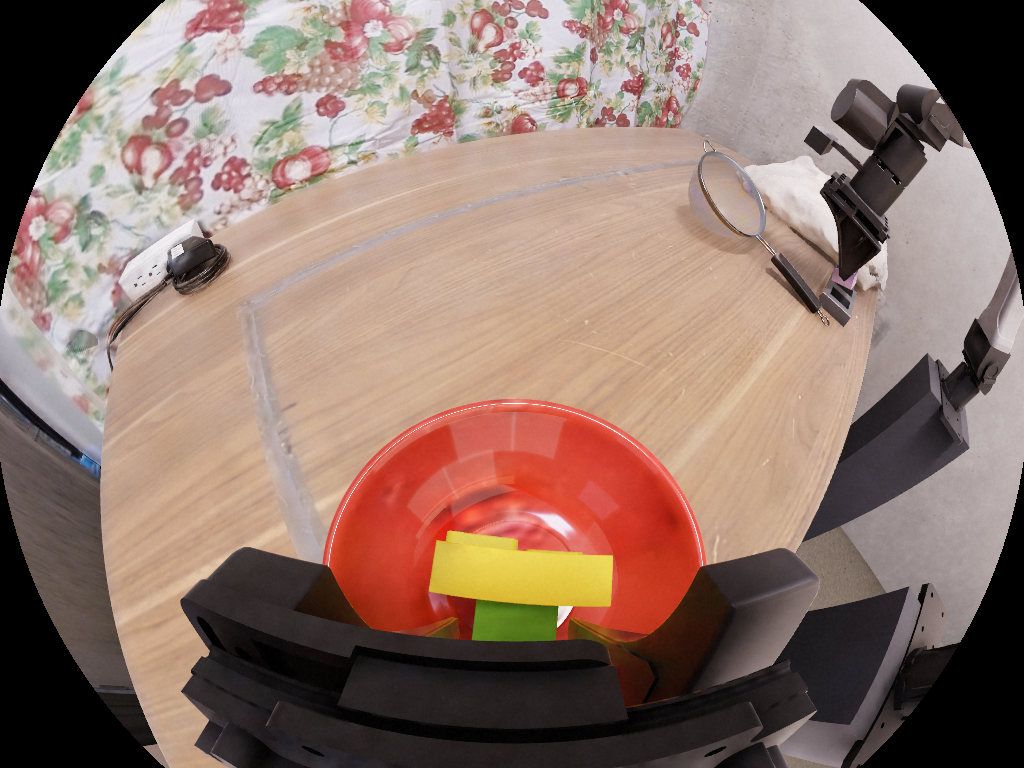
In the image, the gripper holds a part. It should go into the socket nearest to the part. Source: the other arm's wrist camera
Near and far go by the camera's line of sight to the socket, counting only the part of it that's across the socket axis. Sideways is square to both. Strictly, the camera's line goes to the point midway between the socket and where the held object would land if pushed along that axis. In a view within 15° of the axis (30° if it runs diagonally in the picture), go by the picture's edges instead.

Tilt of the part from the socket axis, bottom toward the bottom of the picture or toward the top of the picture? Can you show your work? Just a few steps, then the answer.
Bottom at (843, 281)
10 mm back along its center line: (845, 275)
If it were straight, that would be at (847, 276)
The difference has a component of 2.3 px toward the top of the picture
At about 0.73 px/mm, that's 2.3 / 0.73 = 3.2 mm
Its upper end leans asin(3.2 / 10) = 19° that way, so its bottom points toward the bottom of the picture
Answer: Down
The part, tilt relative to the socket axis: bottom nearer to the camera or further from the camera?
Further
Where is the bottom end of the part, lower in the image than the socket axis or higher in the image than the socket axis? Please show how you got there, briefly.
Bottom at (843, 281), socket at (840, 297)
Gap along the axis ≈ 19.6 mm
Pushed straight in, it lands at (836, 292)
Its miss has a component of 6.6 px toward the top of the picture
Scale that way ≈ 0.71 px/mm
Offset = 6.6 / 0.71 = 9.3 mm
Answer: Higher
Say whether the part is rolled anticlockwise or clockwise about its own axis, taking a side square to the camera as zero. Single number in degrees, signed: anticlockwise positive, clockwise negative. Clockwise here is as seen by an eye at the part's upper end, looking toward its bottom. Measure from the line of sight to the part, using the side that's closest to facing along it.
-9
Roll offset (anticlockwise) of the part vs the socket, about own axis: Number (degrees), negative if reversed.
-7
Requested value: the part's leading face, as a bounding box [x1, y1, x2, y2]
[831, 273, 855, 290]
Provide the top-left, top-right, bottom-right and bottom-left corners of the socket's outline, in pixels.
(833, 286), (850, 302), (848, 310), (830, 293)
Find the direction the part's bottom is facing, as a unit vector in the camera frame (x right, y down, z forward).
[0.22, 0.73, 0.65]
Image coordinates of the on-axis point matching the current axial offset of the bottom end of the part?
(847, 287)
